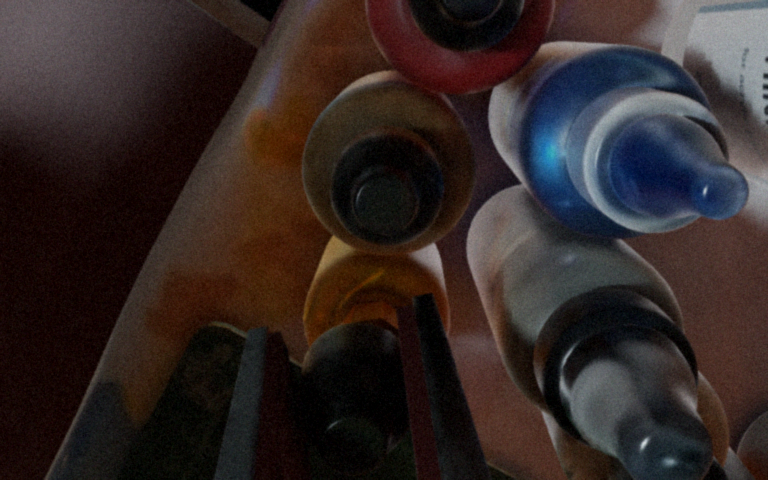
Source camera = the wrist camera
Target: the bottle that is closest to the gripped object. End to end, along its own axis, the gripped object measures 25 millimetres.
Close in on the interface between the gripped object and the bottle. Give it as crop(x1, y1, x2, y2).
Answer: crop(240, 230, 490, 480)
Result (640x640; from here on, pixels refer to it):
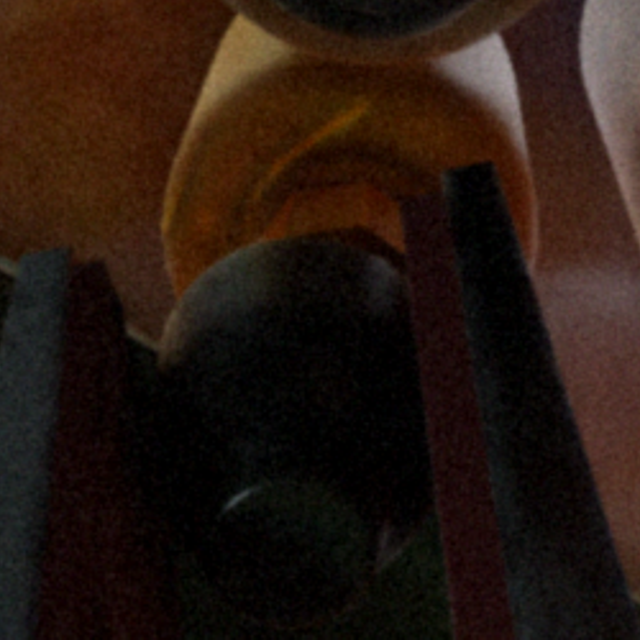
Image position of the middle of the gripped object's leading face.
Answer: (301, 365)
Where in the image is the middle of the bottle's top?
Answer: (340, 322)
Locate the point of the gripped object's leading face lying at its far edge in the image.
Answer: (285, 491)
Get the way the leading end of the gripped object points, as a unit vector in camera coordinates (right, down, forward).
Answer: [-0.01, -0.31, 0.95]
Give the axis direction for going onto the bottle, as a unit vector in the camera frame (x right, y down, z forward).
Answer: [0.02, -0.22, 0.98]
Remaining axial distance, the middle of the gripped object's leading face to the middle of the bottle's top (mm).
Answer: 11.4 mm
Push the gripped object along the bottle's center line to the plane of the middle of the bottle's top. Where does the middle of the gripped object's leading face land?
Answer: (309, 308)
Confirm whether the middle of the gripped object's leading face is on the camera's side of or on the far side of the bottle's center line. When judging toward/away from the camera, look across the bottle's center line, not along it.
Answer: camera's side
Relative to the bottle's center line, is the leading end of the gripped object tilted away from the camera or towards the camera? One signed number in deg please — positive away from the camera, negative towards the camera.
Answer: -5
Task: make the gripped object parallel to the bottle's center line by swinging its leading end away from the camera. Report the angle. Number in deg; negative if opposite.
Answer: 5
